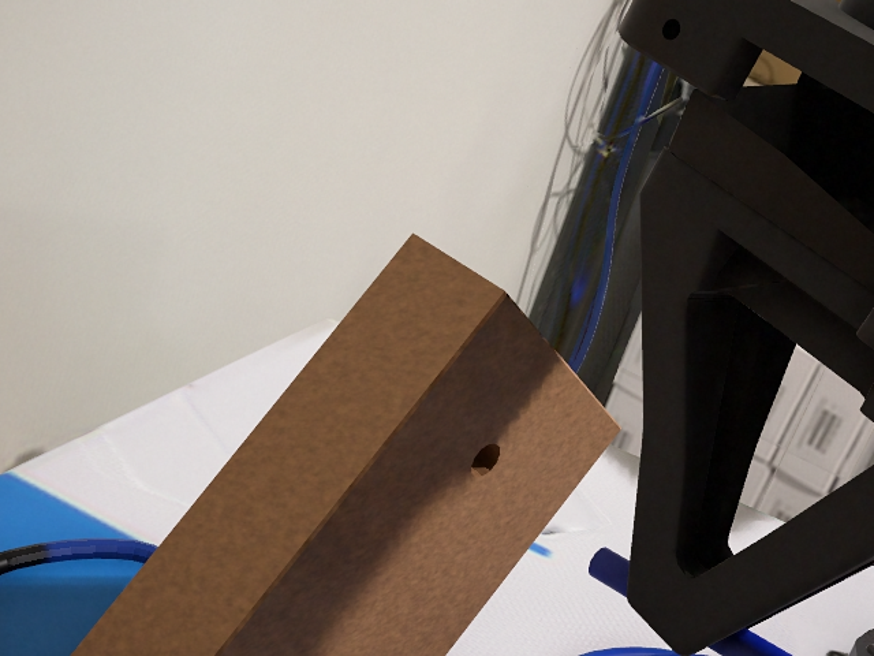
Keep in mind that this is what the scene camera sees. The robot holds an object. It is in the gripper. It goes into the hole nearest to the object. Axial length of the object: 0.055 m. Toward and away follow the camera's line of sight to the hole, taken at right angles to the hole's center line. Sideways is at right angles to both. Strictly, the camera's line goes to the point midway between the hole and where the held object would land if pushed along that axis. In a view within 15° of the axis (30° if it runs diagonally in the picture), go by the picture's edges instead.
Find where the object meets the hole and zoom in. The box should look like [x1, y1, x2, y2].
[370, 370, 650, 650]
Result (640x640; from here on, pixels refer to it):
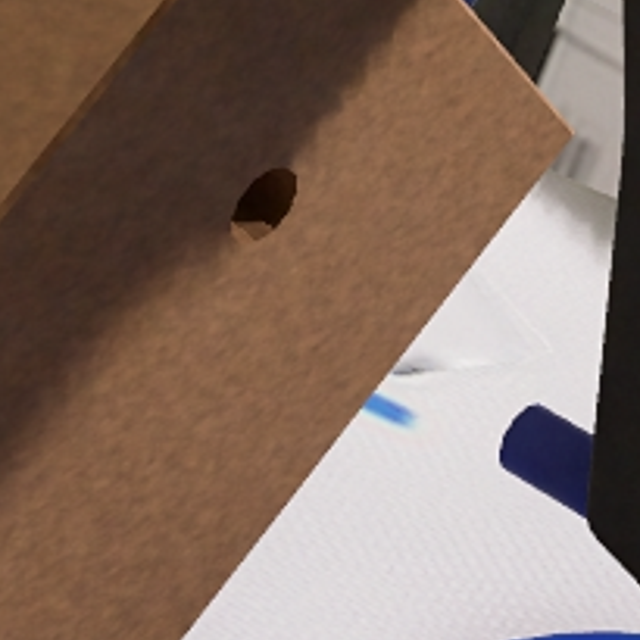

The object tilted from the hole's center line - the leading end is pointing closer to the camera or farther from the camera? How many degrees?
4° farther

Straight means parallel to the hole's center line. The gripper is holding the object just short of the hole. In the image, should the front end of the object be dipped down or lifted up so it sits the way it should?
up

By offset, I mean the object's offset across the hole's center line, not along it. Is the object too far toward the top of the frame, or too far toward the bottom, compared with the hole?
Too far toward the bottom

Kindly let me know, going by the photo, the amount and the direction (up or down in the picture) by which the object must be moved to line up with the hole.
Up, 1.9 mm

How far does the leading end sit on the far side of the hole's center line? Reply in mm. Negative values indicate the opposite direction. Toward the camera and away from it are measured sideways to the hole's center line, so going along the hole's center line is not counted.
-0.7

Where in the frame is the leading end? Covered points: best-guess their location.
(523, 437)

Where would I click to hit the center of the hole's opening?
(264, 205)

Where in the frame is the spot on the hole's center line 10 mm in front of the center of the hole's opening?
(341, 266)

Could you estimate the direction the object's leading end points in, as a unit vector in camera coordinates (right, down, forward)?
[-0.68, -0.32, 0.66]

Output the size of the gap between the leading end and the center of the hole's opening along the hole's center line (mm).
33.3

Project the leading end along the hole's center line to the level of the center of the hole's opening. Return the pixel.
(247, 220)
